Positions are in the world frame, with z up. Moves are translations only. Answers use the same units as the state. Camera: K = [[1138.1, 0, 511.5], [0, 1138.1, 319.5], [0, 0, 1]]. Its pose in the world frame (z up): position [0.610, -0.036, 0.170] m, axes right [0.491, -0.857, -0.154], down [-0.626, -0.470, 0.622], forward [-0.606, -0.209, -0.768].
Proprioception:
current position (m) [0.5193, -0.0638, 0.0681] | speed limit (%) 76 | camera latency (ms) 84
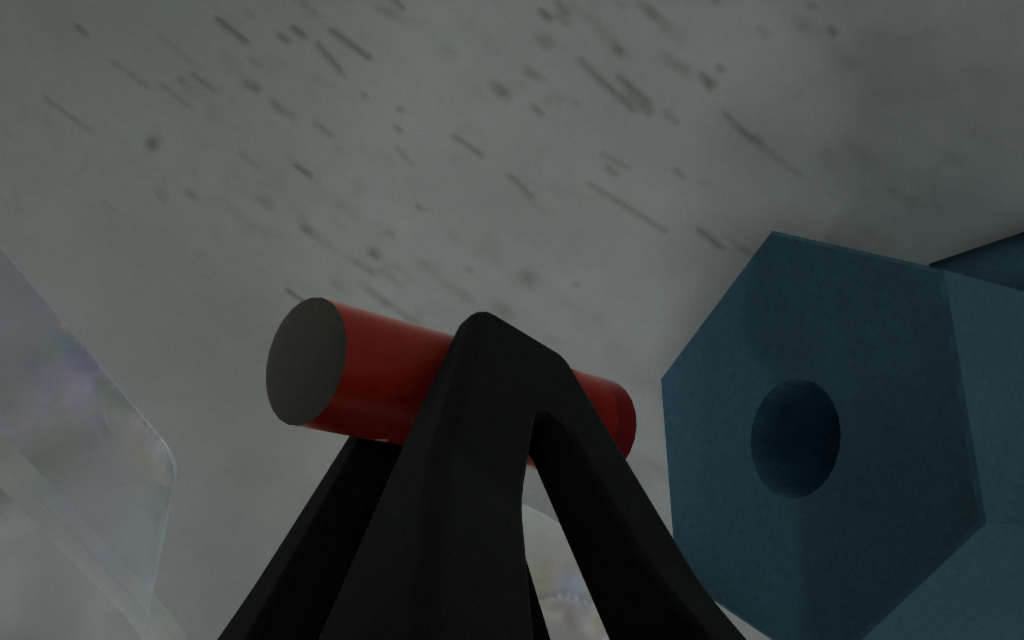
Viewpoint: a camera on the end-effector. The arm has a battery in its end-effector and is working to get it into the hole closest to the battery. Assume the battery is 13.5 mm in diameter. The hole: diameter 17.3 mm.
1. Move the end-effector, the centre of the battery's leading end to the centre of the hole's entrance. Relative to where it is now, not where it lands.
[0.0052, -0.0284, -0.0124]
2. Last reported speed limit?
76%
